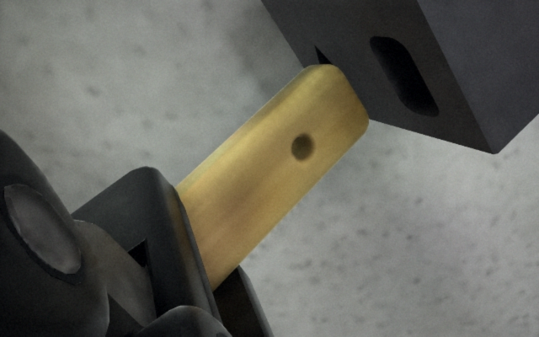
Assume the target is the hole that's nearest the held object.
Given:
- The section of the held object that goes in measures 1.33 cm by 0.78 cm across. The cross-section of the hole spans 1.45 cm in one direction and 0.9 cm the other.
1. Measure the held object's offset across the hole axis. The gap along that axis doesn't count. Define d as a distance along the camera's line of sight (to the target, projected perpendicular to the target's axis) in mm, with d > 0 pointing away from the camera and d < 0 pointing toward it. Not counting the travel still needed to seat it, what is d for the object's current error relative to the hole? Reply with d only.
5.6
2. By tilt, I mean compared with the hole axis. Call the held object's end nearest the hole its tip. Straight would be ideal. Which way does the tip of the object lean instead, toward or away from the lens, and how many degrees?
Away from the lens, 7°
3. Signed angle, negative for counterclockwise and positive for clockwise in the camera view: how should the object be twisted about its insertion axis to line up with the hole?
2°
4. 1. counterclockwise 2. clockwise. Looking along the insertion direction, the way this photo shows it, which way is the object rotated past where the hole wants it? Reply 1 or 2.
1
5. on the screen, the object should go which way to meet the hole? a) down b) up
a
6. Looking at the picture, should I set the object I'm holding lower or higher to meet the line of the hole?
lower
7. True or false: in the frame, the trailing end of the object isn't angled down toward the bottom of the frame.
False
